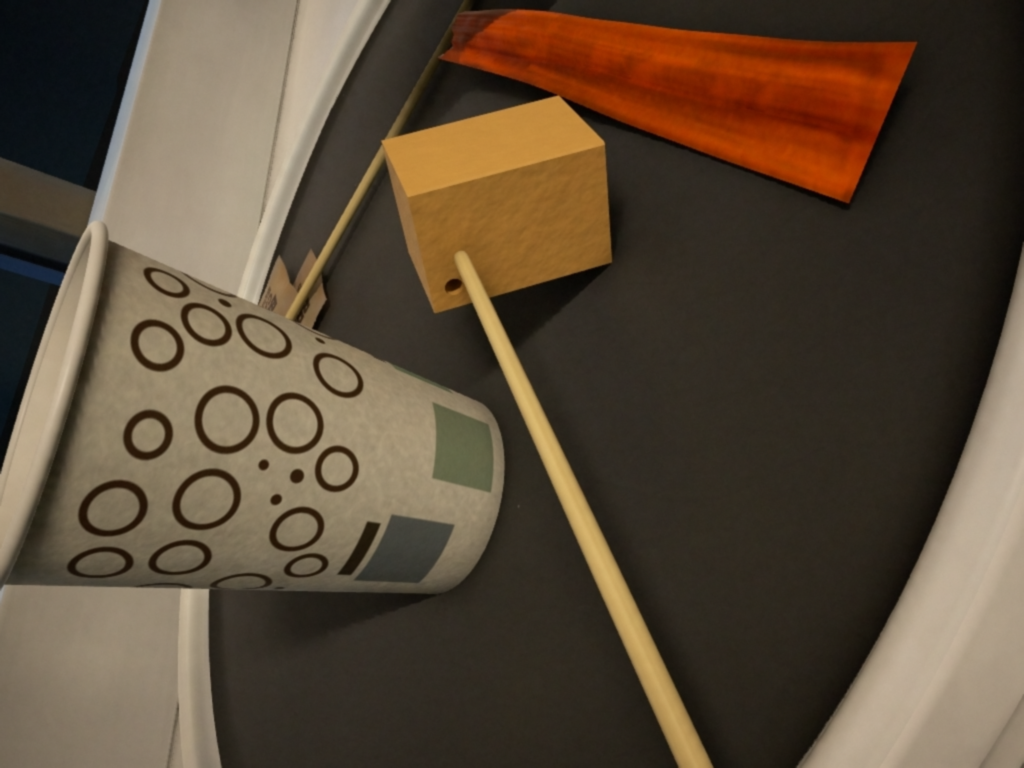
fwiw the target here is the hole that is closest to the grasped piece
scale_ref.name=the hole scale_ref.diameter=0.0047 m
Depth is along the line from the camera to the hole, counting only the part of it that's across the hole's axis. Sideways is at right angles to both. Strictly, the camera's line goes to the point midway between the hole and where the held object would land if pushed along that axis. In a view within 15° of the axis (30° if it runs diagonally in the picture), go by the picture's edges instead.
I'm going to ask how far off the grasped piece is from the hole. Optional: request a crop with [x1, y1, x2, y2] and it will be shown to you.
[400, 150, 560, 310]
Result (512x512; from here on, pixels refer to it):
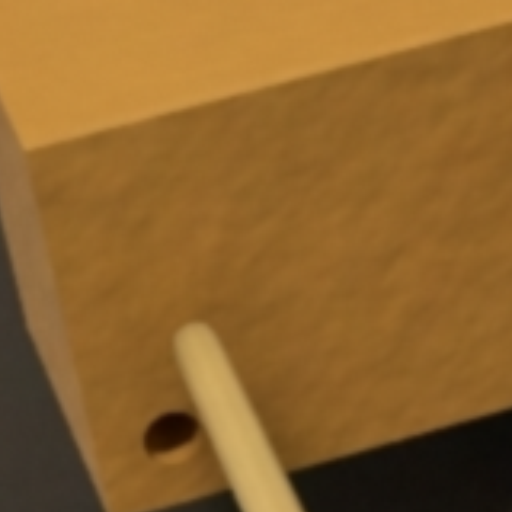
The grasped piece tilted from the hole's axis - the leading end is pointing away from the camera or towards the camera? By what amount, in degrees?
10° towards
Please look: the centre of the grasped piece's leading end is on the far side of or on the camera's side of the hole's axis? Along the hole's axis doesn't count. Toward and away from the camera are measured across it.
Camera's side
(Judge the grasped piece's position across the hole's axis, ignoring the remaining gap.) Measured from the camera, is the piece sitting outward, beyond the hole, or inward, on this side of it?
Inward
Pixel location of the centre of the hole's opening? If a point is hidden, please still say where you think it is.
[173, 437]
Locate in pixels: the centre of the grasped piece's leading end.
[191, 334]
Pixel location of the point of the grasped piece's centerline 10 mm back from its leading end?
[230, 419]
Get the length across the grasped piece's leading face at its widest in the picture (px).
47
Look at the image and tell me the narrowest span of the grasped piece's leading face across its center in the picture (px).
35
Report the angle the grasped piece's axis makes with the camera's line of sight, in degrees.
42
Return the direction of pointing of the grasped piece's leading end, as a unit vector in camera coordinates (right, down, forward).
[-0.33, -0.72, 0.62]
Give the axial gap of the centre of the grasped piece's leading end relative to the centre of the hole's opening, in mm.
1.8
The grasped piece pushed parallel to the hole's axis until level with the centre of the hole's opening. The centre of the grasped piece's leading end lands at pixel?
[185, 322]
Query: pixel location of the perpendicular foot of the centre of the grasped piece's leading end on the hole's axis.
[178, 449]
